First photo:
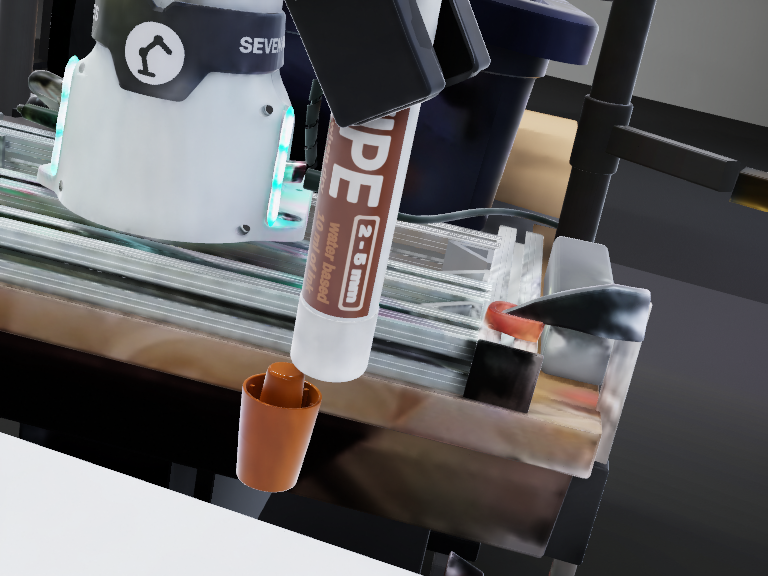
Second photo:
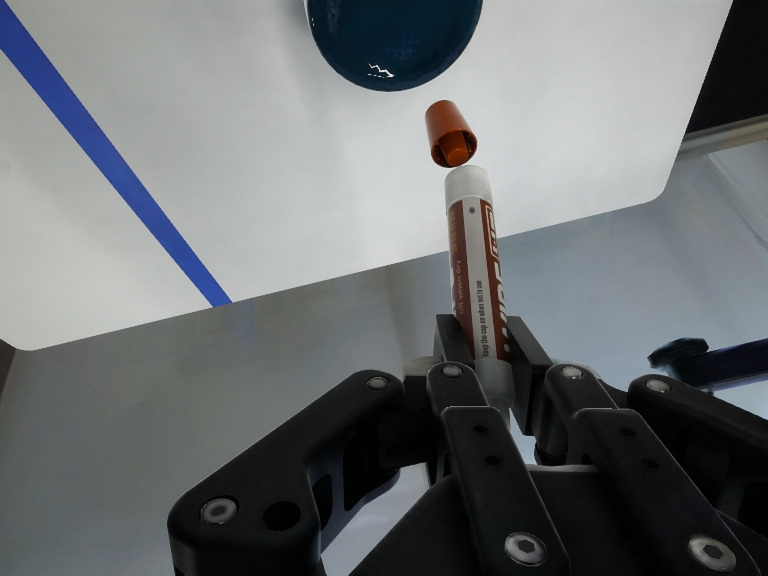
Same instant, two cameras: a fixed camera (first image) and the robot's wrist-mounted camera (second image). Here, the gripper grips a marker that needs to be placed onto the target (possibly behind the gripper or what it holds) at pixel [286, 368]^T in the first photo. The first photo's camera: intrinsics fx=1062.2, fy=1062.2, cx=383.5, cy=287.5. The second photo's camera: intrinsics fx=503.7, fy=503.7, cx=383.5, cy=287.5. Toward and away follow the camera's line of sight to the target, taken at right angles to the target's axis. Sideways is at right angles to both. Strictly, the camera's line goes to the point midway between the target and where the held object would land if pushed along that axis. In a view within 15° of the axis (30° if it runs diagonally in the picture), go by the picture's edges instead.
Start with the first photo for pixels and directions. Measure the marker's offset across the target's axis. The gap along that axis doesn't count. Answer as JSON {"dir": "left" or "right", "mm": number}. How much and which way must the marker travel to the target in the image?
{"dir": "left", "mm": 9}
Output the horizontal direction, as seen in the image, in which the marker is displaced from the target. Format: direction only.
right
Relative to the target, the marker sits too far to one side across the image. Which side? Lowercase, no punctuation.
right
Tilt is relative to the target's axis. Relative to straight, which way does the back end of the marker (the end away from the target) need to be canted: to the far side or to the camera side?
Far side
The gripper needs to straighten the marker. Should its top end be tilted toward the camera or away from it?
away
